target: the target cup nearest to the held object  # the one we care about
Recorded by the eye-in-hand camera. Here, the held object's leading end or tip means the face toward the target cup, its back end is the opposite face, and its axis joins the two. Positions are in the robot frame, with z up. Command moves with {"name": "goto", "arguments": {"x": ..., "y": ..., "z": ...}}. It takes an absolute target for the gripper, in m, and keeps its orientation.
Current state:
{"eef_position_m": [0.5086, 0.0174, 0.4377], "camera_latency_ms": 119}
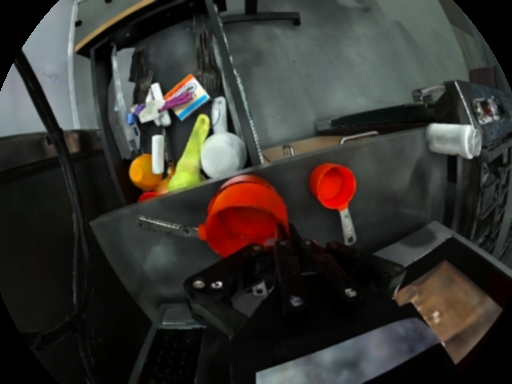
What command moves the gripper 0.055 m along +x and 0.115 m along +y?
{"name": "goto", "arguments": {"x": 0.5636, "y": 0.1324, "z": 0.4377}}
